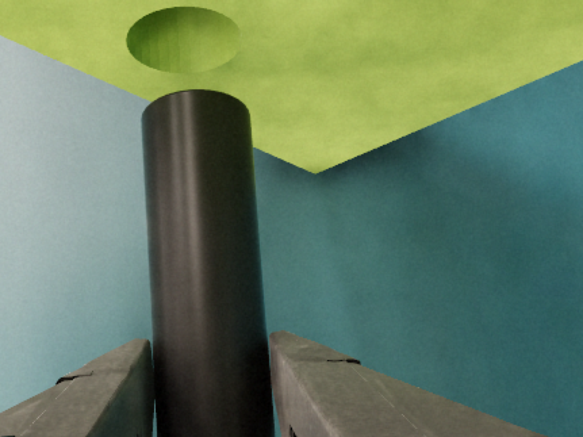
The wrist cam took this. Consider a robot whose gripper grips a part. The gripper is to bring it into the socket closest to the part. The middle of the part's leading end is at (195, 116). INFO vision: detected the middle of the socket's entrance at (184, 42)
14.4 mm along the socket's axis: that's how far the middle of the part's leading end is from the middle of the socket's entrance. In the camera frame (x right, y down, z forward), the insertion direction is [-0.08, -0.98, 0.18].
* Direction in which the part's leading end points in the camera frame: [-0.08, -0.98, 0.19]
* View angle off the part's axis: 62°
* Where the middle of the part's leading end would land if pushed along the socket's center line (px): (191, 51)
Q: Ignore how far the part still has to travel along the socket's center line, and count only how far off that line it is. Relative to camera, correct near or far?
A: Near
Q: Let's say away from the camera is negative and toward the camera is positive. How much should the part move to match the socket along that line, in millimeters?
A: +3 mm
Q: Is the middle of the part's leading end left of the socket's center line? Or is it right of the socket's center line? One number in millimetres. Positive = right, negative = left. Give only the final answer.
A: +1
